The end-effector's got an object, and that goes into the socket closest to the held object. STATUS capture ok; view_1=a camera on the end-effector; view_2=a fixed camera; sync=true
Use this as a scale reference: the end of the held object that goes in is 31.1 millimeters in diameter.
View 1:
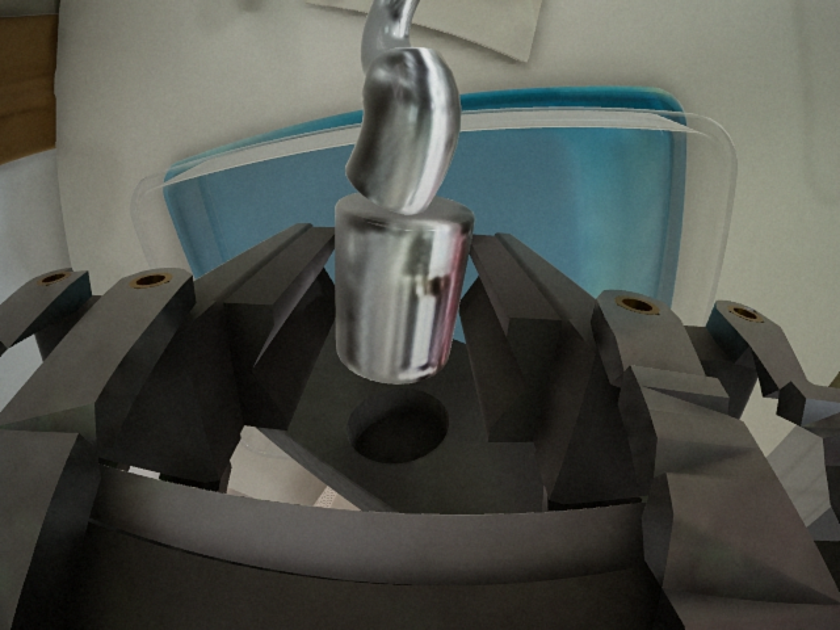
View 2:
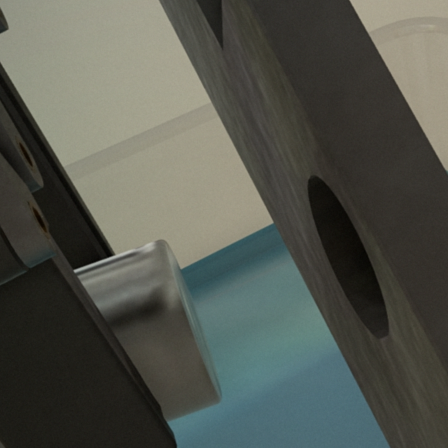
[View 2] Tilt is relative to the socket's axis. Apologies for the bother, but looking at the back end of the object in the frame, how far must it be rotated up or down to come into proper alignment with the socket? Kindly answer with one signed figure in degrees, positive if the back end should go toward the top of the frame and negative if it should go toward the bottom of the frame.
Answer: -4.4°

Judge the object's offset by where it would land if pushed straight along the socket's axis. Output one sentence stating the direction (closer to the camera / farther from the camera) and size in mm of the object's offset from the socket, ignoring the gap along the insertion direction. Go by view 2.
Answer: The object is 2.1 mm farther from the camera.

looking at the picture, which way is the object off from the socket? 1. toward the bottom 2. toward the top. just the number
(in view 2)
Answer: 2

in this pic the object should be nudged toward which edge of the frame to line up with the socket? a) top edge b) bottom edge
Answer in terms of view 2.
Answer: b

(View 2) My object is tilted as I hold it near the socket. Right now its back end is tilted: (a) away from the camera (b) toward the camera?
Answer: a
